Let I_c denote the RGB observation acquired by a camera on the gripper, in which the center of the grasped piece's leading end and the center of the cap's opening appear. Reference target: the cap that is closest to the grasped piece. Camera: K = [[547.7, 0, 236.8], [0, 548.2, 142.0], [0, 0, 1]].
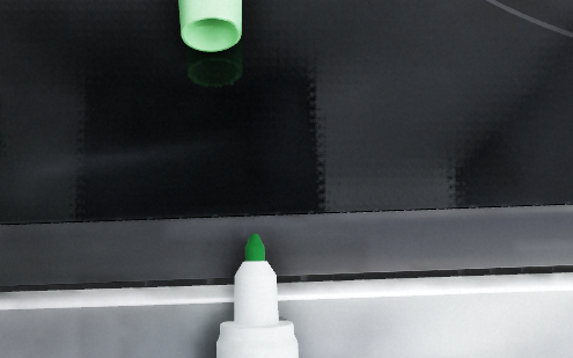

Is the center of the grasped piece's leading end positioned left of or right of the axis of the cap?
Right
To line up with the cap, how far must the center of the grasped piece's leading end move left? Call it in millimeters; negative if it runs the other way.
8.1
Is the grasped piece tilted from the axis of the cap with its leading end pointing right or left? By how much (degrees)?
Right, 2°
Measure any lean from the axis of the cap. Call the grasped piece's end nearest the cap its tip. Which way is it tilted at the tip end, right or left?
right
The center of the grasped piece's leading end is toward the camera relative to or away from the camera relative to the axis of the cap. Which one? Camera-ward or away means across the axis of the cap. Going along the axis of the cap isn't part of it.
Away
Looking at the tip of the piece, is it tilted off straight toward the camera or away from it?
Toward
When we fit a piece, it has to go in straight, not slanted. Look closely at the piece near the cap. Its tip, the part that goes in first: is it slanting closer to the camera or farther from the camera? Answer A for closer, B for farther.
A
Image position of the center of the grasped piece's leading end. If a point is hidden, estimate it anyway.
(254, 233)
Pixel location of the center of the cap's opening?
(211, 35)
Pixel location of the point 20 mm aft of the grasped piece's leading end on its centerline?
(256, 327)
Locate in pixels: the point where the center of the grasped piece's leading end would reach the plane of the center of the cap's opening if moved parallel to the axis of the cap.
(242, 37)
